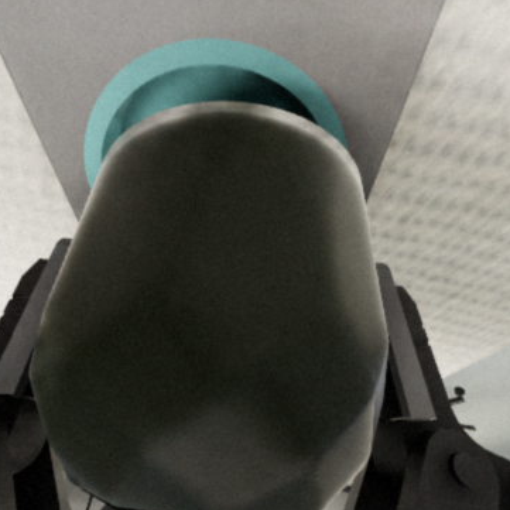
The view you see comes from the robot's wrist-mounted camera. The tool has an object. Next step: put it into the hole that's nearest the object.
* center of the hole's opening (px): (216, 196)
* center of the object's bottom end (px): (229, 218)
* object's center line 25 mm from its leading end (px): (223, 293)
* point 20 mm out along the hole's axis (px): (210, 232)
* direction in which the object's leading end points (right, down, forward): [0.07, -0.86, 0.50]
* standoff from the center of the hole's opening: 14 mm
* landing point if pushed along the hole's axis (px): (231, 195)
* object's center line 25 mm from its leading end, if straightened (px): (225, 278)

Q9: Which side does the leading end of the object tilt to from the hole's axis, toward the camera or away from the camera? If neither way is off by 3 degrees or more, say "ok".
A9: toward

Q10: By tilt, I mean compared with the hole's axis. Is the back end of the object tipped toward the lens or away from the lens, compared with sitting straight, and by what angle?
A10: Away from the lens, 16°

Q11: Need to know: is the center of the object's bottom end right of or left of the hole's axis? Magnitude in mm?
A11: right, 5 mm

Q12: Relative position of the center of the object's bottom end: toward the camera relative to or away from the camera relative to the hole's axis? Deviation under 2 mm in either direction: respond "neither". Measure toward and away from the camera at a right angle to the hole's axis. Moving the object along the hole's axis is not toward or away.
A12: neither

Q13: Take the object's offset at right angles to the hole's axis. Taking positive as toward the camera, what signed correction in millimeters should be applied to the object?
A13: -1 mm
